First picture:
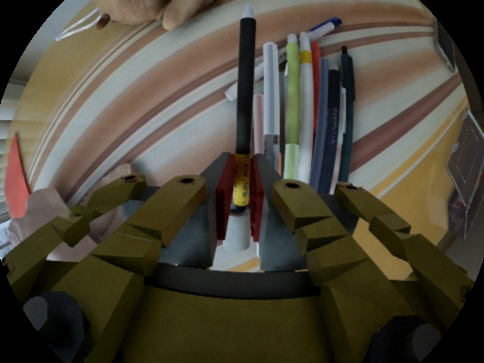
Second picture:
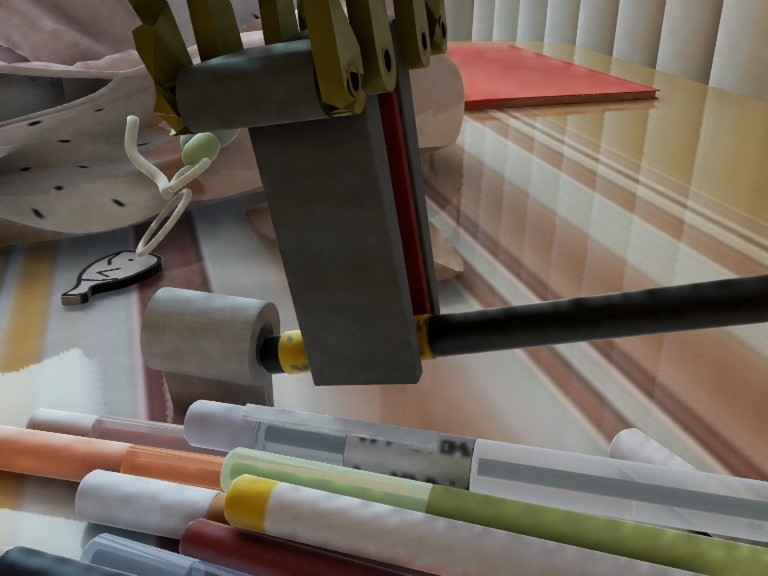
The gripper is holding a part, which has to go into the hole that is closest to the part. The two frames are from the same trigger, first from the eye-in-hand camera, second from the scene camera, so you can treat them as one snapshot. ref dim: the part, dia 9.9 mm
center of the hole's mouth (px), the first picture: [237, 211]
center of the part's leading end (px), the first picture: [240, 208]
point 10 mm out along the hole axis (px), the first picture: [237, 197]
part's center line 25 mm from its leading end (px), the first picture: [242, 175]
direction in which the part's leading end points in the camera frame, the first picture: [-0.04, 0.90, 0.43]
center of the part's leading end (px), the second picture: [266, 355]
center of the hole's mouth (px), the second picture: [264, 343]
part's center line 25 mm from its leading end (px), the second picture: [366, 344]
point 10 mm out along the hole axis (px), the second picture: [305, 350]
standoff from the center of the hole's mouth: 1.3 mm
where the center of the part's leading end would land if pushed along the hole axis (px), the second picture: [261, 354]
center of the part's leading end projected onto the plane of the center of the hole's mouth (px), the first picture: [240, 210]
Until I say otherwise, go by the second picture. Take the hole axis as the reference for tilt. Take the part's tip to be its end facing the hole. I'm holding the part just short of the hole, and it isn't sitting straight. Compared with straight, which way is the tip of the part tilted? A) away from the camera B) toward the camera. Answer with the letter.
A
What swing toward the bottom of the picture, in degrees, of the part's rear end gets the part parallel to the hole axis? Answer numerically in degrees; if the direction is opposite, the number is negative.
+14
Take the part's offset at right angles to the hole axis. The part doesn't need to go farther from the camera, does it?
Yes, it does.
